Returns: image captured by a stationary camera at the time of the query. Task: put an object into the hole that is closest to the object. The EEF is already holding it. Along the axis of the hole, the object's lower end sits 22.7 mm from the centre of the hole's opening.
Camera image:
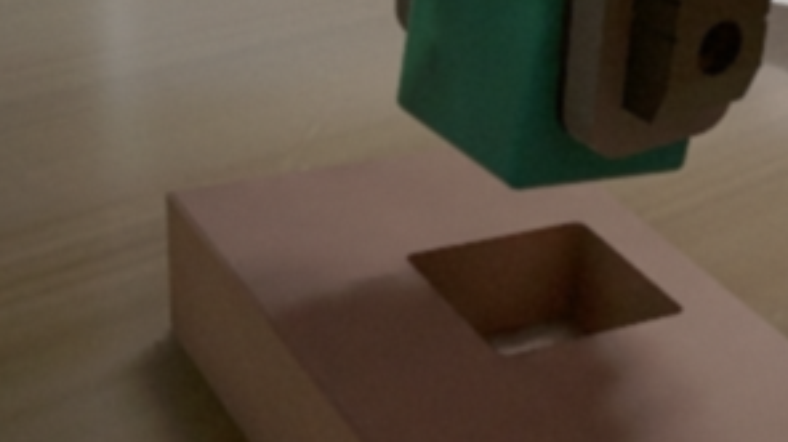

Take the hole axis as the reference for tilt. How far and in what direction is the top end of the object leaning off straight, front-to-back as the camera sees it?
4° away from the camera
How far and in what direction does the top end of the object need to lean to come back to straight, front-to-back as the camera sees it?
4° toward the camera
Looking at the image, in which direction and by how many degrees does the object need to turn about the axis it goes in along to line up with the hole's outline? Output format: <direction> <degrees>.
clockwise 6
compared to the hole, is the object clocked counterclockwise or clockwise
counterclockwise
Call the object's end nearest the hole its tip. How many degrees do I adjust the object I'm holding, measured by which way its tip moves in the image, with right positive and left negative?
6°
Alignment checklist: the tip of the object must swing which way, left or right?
right
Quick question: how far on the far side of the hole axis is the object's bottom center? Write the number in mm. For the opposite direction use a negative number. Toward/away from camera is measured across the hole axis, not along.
-4
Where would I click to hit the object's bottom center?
[539, 140]
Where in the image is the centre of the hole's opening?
[543, 283]
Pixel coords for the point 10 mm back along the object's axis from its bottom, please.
[553, 64]
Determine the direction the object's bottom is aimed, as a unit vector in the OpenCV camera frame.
[-0.21, 0.88, 0.42]
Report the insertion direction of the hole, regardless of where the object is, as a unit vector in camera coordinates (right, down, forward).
[-0.12, 0.87, 0.48]
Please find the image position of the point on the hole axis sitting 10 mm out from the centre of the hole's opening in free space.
[549, 216]
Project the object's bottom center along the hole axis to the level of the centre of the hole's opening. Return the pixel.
[525, 298]
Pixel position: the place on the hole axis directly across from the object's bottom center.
[557, 127]
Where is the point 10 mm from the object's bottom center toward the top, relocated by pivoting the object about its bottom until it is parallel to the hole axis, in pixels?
[545, 65]
